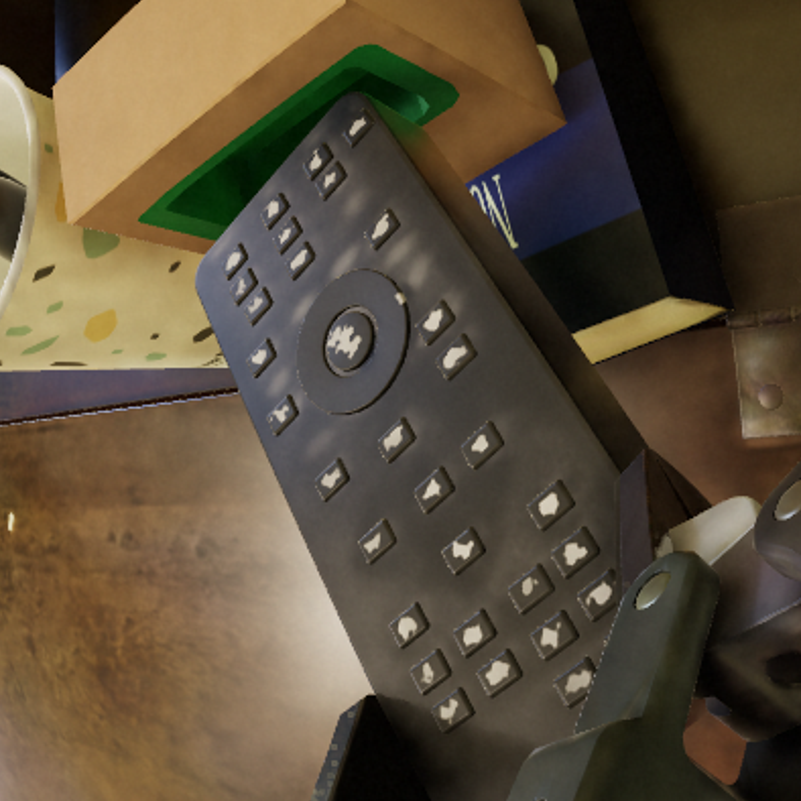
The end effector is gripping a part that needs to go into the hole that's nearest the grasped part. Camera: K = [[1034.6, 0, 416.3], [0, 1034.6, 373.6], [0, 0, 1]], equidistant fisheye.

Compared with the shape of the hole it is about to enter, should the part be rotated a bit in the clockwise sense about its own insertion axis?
No

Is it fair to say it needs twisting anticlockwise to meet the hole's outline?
Yes

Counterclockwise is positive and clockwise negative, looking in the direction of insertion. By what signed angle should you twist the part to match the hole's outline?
+1.9°

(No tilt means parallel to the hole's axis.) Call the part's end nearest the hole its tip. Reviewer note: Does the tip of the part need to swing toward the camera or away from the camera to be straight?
The tip needs to swing 17.1° toward the camera.

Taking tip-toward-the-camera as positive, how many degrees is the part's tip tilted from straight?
-17.1 degrees

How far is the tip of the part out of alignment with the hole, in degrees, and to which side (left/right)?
10.9 degrees, left

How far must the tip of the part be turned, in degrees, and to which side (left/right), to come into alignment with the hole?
10.9 degrees, right

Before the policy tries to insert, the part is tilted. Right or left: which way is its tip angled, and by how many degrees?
Left, 10.9 degrees
